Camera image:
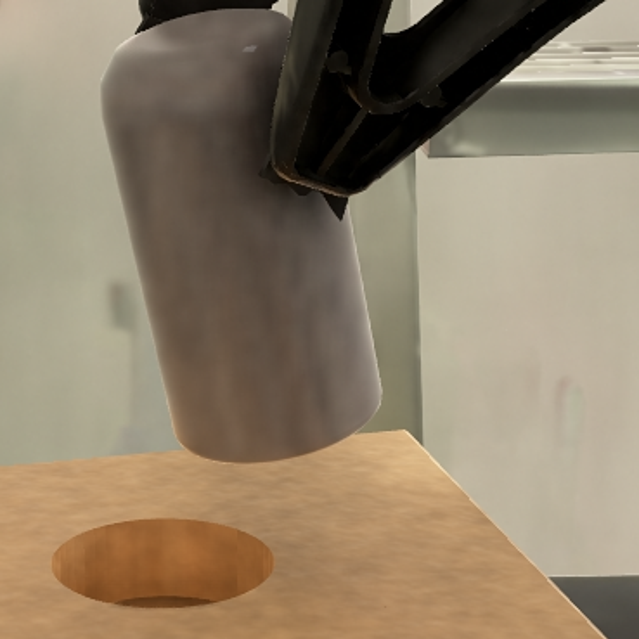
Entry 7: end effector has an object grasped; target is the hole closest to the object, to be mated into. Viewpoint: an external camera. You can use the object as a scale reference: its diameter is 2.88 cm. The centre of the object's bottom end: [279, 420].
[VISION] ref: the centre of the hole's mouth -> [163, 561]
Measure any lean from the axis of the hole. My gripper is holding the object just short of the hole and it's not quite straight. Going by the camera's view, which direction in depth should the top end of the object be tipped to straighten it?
Away from the camera
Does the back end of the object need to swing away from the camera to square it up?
Yes
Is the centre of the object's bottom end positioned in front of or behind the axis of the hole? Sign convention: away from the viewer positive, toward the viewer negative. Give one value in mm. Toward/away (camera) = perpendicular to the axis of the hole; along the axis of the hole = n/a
12
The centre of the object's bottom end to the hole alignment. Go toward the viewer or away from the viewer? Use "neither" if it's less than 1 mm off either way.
toward
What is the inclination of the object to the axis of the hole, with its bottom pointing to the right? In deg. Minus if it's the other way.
11
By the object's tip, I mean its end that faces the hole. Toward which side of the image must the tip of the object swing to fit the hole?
Left
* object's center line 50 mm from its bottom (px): [206, 64]
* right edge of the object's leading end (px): [383, 402]
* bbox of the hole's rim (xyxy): [50, 518, 274, 608]
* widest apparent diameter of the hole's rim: 224 px
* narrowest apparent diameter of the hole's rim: 90 px
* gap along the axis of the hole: 16 mm
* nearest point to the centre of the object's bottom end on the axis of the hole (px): [161, 450]
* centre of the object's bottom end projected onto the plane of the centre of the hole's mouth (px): [278, 528]
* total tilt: 12 deg
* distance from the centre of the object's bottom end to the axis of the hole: 20 mm
